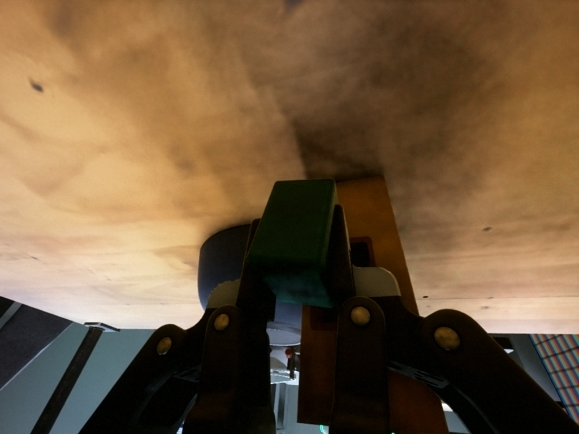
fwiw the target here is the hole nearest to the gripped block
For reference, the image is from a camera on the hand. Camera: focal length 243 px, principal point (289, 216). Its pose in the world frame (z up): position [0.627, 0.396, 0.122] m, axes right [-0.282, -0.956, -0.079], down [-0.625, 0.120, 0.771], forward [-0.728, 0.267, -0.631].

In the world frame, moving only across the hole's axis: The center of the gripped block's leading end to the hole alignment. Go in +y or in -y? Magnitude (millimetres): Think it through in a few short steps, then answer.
Move right ≈ 11.3 mm, along [0.00, -0.96, -0.29]
Move away from the camera ≈ -5.4 mm, along [0.00, 0.29, -0.96]
y: 11.3 × -0.96 + -5.4 × 0.29 = -12.4 mm
So: -y, 12.4 mm

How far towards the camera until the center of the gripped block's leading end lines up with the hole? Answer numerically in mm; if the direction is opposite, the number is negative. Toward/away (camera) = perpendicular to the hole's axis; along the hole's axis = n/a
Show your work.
Leading end at (312, 264), hole at (343, 278)
Gap along the axis ≈ 13.0 mm
Pushed straight in, it lands at (318, 276)
Its miss has a component of 10.2 px away from the camera
Scale that way ≈ 1.88 px/mm
Offset = 10.2 / 1.88 = 5.4 mm
So: +5.4

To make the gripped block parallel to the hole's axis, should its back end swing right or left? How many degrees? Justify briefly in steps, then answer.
Leading end at (312, 264)
30 mm back along its center line: (296, 224)
If it were straight, that would be at (295, 225)
The difference has a component of 1.4 px right
At about 2.66 px/mm, that's 1.4 / 2.66 = 0.5 mm
Its back end leans asin(0.5 / 30) = 1° that way, so its leading end points left
So: left, 1°

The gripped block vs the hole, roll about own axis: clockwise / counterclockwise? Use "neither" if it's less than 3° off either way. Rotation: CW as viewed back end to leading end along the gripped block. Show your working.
Across its leading end, its midline runs from (286, 262) to (340, 266)
Matched to the hole, that would run from (286, 265) to (340, 262)
So it's rolled about 9° clockwise
So: clockwise

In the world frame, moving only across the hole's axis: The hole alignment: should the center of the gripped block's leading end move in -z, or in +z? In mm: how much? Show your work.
Move right ≈ 11.3 mm, along [0.00, -0.96, -0.29]
Move away from the camera ≈ -5.4 mm, along [0.00, 0.29, -0.96]
z: 11.3 × -0.29 + -5.4 × -0.96 = 1.9 mm
So: +z, 1.9 mm

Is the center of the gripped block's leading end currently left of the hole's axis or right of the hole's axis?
left

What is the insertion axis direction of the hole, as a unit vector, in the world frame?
[-1.00, 0.00, 0.00]

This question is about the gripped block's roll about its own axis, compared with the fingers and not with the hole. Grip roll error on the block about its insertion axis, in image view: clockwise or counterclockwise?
clockwise

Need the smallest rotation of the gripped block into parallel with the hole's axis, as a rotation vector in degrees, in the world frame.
[0, 0, 1]

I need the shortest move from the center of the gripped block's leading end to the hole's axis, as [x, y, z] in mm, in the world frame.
[0.0, -12.3, 1.9]

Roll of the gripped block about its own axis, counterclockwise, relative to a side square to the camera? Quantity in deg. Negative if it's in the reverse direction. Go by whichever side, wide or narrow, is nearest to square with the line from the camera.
-29

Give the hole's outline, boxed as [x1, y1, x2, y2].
[314, 241, 379, 322]

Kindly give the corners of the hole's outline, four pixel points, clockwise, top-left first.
(315, 246), (367, 241), (379, 322), (314, 322)

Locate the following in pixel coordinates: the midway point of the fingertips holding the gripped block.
(301, 224)

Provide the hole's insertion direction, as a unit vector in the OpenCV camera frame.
[0.28, 0.62, 0.73]

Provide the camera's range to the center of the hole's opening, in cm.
12.4 cm

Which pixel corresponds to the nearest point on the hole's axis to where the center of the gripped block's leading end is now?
(339, 266)

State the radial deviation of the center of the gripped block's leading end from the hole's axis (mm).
12.5 mm
